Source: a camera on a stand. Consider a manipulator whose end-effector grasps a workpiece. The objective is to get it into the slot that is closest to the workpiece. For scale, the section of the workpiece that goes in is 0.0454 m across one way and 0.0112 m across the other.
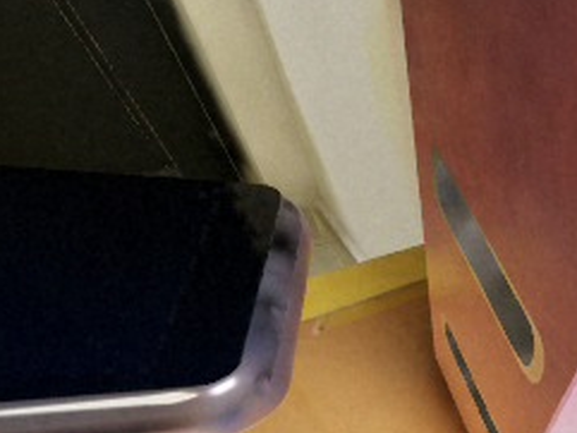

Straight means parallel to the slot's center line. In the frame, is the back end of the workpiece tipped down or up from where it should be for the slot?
up
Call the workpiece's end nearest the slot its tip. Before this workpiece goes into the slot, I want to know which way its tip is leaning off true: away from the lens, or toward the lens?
Toward the lens
